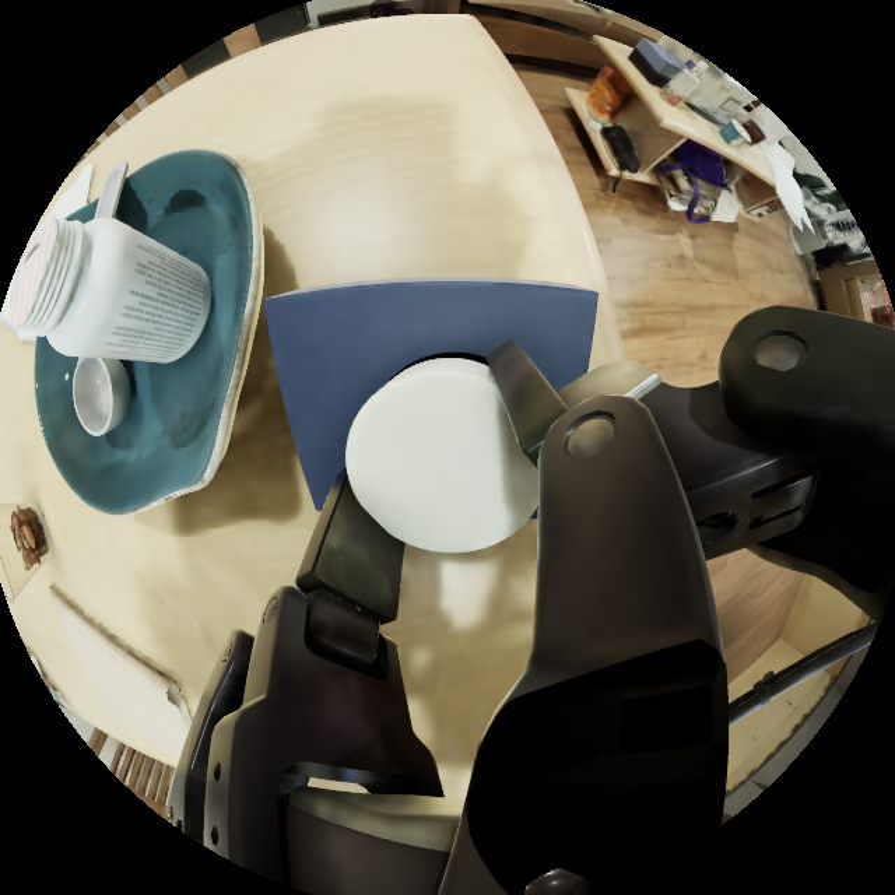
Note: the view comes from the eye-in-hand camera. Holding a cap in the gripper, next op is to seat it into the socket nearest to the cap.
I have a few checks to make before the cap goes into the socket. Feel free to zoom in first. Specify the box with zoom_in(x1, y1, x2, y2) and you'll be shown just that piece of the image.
zoom_in(330, 270, 640, 580)
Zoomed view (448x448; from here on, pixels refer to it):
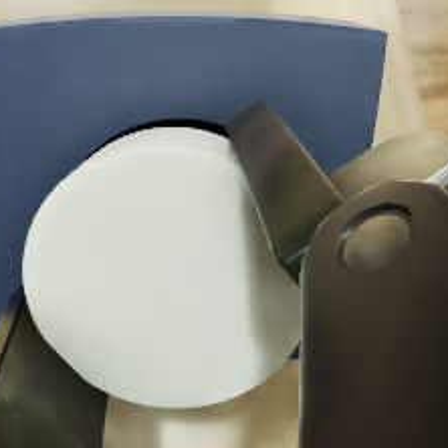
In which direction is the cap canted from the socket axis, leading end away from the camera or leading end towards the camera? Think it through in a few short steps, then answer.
Leading end at (174, 251)
10 mm back along its center line: (168, 276)
If it were straight, that would be at (172, 285)
The difference has a component of 8.2 px towards the camera
At about 5.11 px/mm, that's 8.2 / 5.11 = 1.6 mm
Its tail end leans asin(1.6 / 10) = 9° that way, so its leading end points away from the camera
Final answer: Away
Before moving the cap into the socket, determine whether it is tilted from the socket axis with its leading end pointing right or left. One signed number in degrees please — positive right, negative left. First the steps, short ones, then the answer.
Leading end at (174, 251)
10 mm back along its center line: (168, 276)
If it were straight, that would be at (172, 285)
The difference has a component of 4.5 px left
At about 6.34 px/mm, that's 4.5 / 6.34 = 0.7 mm
Its tail end leans asin(0.7 / 10) = 4° that way, so its leading end points right
Final answer: 4
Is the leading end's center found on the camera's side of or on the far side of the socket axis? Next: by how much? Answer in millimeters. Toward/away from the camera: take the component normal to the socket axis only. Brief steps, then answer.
Leading end at (174, 251), socket at (180, 235)
Gap along the axis ≈ 6.1 mm
Pushed straight in, it lands at (175, 234)
Its miss has a component of 1.1 px towards the camera
Scale that way ≈ 4.59 px/mm
Offset = 1.1 / 4.59 = 0.2 mm
Final answer: Camera's side, 0.2 mm
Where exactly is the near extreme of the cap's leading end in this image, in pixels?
(182, 126)
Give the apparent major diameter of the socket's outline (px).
238 px
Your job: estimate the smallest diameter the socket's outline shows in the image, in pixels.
207 px
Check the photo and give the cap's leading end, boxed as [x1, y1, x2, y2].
[55, 127, 299, 354]
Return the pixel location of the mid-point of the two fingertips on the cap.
(163, 239)
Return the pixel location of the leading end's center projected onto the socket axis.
(179, 253)
